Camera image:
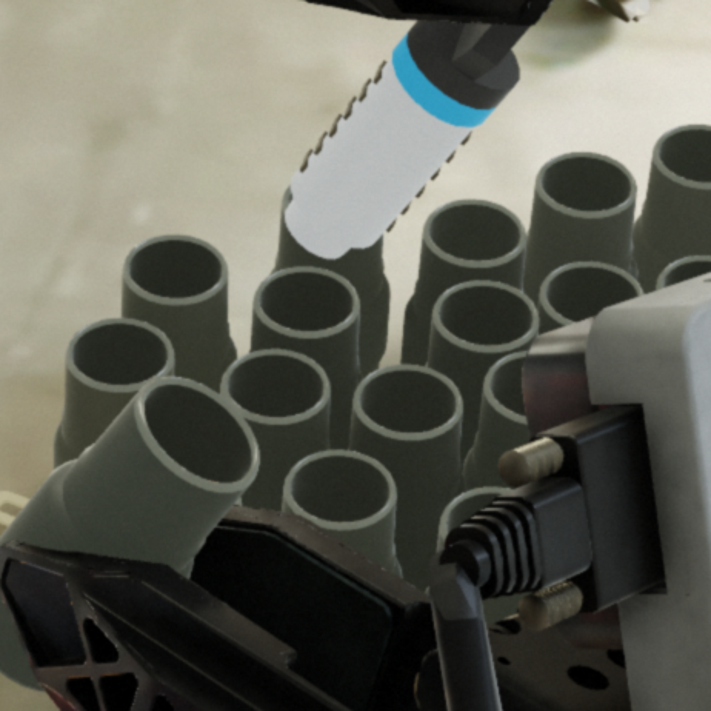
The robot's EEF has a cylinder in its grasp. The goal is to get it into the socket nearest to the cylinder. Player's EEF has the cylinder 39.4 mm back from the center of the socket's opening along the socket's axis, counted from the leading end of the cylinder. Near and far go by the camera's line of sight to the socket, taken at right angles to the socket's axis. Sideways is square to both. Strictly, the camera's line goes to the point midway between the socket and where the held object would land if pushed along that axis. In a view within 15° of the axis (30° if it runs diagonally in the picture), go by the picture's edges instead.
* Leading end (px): (315, 231)
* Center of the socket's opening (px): (200, 430)
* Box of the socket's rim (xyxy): [145, 381, 254, 481]
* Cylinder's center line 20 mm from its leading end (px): (396, 135)
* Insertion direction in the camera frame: [-0.54, 0.64, 0.55]
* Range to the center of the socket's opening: 53.0 cm
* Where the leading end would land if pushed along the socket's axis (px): (167, 409)
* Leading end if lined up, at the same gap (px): (348, 254)
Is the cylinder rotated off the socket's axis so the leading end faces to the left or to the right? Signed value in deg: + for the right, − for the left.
-0.6
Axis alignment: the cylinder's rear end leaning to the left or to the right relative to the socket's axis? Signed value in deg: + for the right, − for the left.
0.6
